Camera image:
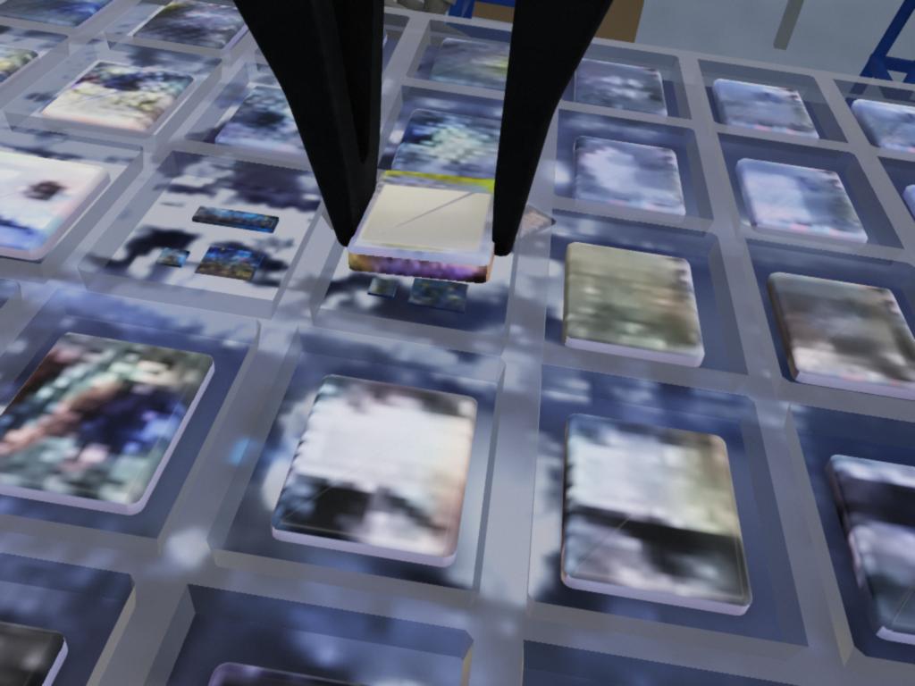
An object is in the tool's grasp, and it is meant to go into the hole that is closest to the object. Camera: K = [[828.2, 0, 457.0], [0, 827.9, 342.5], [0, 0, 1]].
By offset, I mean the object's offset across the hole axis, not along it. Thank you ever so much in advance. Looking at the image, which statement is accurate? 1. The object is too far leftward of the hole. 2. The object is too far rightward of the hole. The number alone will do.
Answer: 2
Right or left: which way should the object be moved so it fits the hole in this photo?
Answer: left
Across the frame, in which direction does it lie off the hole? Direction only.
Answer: right
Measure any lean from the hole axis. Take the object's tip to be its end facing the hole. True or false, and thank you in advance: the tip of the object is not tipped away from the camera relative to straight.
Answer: True
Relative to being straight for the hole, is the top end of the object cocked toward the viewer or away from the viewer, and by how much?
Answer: Away from the viewer, 2°
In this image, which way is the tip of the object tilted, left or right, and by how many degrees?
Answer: Right, 4 degrees
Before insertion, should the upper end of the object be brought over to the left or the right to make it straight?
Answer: right
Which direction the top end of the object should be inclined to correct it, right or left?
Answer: It should be inclined to the right.
